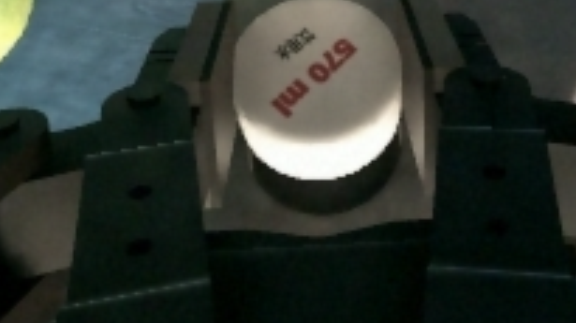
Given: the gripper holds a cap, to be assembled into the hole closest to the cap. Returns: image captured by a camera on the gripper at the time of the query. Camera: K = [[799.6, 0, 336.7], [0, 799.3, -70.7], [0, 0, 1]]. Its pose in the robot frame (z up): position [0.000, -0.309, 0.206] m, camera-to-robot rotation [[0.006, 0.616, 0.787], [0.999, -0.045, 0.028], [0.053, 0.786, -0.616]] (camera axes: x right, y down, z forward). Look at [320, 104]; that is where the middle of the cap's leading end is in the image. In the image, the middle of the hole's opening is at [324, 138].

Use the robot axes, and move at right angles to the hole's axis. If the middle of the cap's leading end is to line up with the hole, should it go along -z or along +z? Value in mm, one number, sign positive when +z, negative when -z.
-6.0
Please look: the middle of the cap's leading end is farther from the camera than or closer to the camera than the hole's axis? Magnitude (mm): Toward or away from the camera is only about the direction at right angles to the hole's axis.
closer, 6.0 mm
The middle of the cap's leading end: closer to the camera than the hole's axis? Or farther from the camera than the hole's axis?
closer
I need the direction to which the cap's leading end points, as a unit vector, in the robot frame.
[1.00, 0.05, 0.00]
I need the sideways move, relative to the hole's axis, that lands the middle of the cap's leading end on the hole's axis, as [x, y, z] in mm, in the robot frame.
[0.0, -1.0, -6.0]
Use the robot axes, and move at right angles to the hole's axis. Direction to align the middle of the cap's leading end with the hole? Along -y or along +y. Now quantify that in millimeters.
-y, 1.0 mm
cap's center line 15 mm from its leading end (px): [314, 69]
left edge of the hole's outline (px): [246, 152]
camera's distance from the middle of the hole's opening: 19.6 cm
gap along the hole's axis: 30.3 mm
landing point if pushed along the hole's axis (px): [329, 162]
